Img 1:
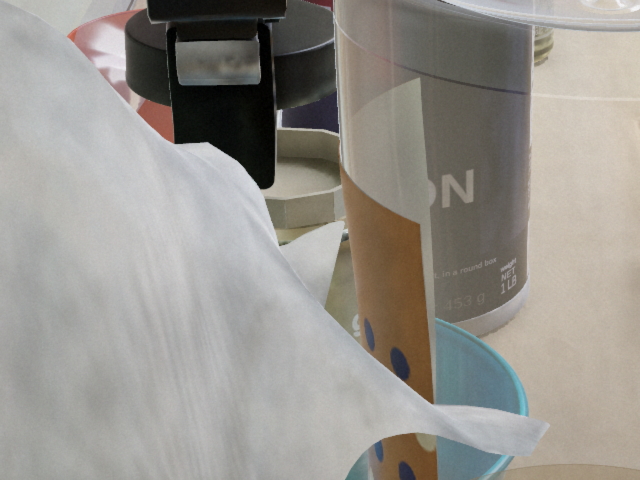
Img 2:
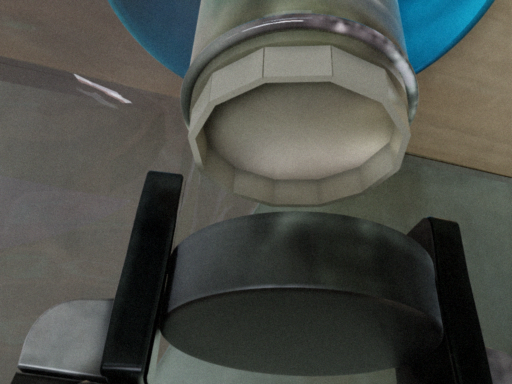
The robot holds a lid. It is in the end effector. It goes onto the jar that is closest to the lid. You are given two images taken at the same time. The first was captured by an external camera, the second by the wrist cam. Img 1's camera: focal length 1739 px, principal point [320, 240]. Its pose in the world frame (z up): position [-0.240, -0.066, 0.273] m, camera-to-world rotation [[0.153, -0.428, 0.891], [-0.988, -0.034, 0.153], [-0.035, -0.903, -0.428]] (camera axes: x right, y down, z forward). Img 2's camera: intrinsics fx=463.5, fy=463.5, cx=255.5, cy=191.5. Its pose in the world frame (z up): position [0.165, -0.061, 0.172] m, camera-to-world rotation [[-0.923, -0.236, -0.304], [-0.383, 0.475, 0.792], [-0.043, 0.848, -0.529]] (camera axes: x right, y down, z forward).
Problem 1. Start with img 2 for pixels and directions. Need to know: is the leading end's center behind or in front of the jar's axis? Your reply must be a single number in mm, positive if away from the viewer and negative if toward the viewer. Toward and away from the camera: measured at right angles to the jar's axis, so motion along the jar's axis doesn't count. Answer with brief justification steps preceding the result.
Img 2: leading end at [297, 279], jar at [296, 154]
Img 1: leading end at [235, 76], jar at [281, 161]
Let g be the gap along the axis, d the offset away from img 2's camera, and s the offset to the right in img 2
s ≈ 0.0 mm
In img 2 it looks 24.2 mm out along the axis: 0.8 g + 0.6 d = 24.2
In img 1 it looks -9.6 mm across the axis (right is positive): -0.96 d + 0.28 s = -9.6
Solving: g = 22.7 mm, d = 10.0 mm
Answer: 10.0
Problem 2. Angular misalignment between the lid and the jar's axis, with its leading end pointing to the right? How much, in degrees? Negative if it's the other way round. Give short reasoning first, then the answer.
Leading end at [297, 279]
10 mm back along its center line: [297, 330]
If it were straight, that would be at [298, 330]
The difference has a component of 0.3 px to the left
At about 5.49 px/mm, that's 0.3 / 5.49 = 0.1 mm
Its back end leans asin(0.1 / 10) = 1° that way, so its leading end points to the right
Answer: 1
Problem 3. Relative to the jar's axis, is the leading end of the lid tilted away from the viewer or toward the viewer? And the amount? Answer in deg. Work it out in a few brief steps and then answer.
If it were straight, the lid would be seen about 69° from end-on
It's seen about 66° from end-on
Its back end leans 69 - 66 = 3° toward the viewer, so its leading end points away from the viewer
Answer: 3° away
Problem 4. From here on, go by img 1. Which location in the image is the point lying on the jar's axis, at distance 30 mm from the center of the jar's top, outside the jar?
[275, 40]
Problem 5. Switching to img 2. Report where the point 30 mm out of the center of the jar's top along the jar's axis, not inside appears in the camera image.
[297, 297]
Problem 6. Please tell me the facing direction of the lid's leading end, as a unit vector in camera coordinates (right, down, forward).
[0.05, -0.82, 0.57]
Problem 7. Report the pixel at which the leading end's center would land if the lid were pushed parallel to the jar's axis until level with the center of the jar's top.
[297, 181]
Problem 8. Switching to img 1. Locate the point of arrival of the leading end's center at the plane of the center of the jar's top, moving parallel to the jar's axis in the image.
[241, 168]
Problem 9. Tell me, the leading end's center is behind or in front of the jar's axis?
In front
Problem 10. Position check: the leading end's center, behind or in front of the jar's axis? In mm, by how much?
2.7 mm in front
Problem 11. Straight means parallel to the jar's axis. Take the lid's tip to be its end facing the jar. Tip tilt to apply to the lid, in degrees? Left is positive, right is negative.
-3°
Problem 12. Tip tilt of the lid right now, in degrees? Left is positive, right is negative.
+3°
